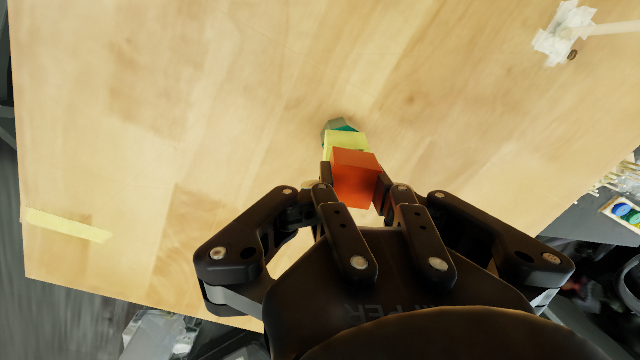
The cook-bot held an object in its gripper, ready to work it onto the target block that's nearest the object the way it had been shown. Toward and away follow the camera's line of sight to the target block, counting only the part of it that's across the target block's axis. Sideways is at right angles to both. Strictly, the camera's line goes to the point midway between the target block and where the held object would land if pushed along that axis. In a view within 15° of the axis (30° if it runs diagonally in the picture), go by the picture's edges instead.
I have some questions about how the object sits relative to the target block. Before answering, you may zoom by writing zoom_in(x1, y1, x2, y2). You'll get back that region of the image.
zoom_in(310, 140, 410, 240)
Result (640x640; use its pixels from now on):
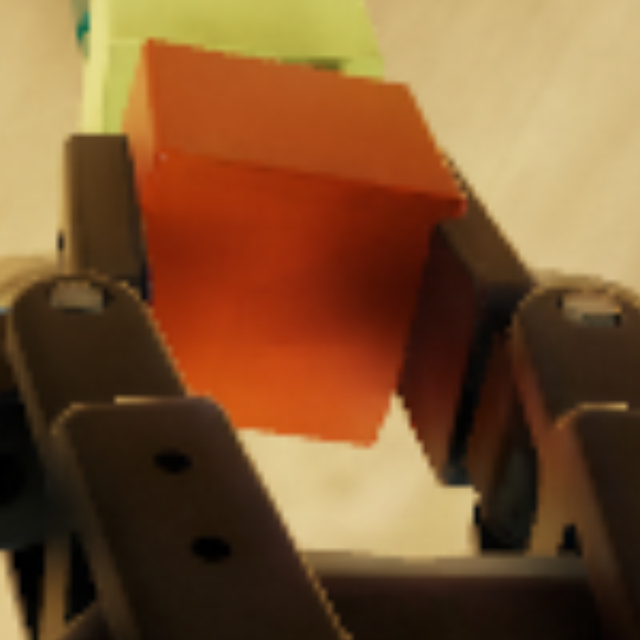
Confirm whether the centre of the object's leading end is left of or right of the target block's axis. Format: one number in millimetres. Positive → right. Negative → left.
0.3
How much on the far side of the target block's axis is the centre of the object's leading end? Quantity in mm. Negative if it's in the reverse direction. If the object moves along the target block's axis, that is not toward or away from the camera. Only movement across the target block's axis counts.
0.2
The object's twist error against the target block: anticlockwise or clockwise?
The twist error is clockwise.
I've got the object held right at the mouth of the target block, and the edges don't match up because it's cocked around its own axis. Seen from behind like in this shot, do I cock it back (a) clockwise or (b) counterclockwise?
b
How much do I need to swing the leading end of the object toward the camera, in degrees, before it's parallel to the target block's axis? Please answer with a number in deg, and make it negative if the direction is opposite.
-5
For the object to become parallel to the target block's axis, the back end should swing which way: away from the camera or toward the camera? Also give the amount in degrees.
Toward, 5°
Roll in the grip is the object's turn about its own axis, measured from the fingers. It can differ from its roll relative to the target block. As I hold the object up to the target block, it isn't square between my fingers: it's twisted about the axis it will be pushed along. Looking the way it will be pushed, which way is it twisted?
Clockwise
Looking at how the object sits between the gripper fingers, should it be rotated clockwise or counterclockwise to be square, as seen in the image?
Counterclockwise
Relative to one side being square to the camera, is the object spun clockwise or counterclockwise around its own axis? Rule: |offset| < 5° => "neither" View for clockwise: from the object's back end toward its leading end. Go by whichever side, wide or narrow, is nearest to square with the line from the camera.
Clockwise
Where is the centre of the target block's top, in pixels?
(233, 157)
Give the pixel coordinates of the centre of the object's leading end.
(244, 177)
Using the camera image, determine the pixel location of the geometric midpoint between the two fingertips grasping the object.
(246, 215)
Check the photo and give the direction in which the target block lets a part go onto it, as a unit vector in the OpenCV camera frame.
[-0.04, -0.45, 0.89]
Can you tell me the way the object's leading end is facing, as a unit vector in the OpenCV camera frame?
[-0.03, -0.54, 0.84]
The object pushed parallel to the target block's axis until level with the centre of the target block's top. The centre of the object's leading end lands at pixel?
(236, 158)
